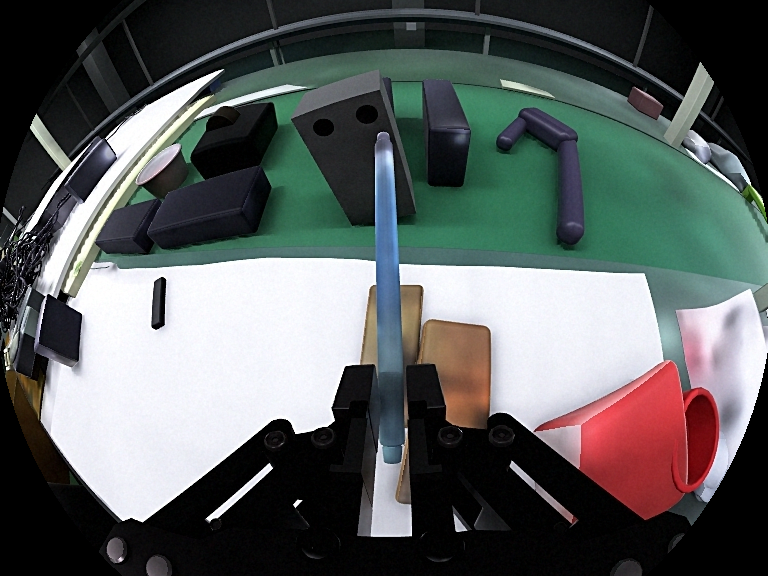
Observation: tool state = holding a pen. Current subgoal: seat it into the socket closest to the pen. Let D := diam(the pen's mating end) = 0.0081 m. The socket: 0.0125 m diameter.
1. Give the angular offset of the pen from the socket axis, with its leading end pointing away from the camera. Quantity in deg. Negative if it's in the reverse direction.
-10
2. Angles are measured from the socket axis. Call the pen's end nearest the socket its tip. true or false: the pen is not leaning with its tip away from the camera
true
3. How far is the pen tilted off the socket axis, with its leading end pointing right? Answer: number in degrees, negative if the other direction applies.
-1
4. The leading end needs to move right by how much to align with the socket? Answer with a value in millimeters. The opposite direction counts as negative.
-9
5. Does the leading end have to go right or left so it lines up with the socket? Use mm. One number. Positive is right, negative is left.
-9
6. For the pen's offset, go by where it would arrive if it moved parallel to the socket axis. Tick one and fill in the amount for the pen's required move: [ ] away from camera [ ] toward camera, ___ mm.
Away from camera, 2 mm
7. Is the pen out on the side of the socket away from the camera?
No
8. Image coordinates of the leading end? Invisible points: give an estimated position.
(383, 136)
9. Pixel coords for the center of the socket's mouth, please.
(366, 114)
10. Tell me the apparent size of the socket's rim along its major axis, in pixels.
22
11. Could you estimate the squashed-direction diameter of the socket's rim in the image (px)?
19
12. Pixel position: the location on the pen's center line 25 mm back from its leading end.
(384, 174)
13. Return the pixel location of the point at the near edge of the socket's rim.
(366, 104)
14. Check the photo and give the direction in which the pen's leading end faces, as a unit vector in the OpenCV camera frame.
[-0.02, -0.95, 0.30]
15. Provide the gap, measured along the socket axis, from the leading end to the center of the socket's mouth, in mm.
30
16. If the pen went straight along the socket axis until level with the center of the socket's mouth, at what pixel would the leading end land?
(382, 111)
